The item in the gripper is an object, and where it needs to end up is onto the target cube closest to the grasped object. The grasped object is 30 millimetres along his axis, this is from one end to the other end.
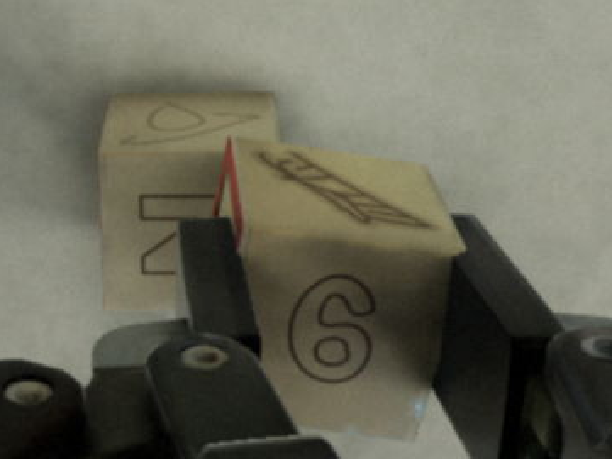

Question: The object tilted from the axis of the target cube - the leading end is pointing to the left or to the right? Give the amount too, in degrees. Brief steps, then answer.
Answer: Leading end at x=305, y=234
20 mm back along its center line: x=321, y=302
If it were straight, that would be at x=316, y=297
The difference has a component of 5.7 px to the right
At about 7.29 px/mm, that's 5.7 / 7.29 = 0.8 mm
Its tail end leans asin(0.8 / 20) = 2° that way, so its leading end points to the left
=> 2° left

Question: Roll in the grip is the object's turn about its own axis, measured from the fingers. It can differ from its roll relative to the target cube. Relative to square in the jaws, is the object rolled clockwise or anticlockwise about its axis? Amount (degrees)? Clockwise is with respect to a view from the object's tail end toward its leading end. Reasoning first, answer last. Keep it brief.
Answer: Across its leading end, its midline runs from x=210, y=220 to x=399, y=248
Square in the fingers, that would run from x=208, y=234 to x=401, y=235
So it's rolled about 9° clockwise
=> 9° clockwise

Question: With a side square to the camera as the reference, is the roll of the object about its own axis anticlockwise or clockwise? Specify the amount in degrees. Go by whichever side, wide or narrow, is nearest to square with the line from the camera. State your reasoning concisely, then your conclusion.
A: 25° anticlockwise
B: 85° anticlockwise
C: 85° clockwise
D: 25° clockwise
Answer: Across its leading end, its midline runs from x=210, y=220 to x=399, y=248
Square to the camera, that would run from x=211, y=256 to x=400, y=212
So it's rolled about 25° clockwise
=> D

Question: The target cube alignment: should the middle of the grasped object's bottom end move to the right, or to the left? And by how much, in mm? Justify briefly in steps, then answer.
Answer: Leading end at x=305, y=234, target cube at x=190, y=235
Gap along the axis ≈ 8.9 mm
Pushed straight on, it lands at x=300, y=210
Its miss has a component of 111.4 px to the right
Scale that way ≈ 6.19 px/mm
Offset = 111.4 / 6.19 = 18.0 mm
=> 18.0 mm left

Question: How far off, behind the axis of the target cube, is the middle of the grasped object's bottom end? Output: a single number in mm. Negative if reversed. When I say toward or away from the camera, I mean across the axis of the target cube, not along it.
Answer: -3.2

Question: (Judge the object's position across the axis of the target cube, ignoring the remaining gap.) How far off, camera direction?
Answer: 3.2 mm too close to the camera.

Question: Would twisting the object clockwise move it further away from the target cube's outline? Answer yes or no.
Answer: Yes

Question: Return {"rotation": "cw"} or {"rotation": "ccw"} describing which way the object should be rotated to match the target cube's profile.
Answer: {"rotation": "ccw"}

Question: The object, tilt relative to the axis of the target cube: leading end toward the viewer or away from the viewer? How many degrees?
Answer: 2° toward
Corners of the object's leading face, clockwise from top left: x=228, y=133, x=424, y=162, x=375, y=328, x=193, y=302
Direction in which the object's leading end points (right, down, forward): [0.04, -0.42, 0.91]
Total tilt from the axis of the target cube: 3°
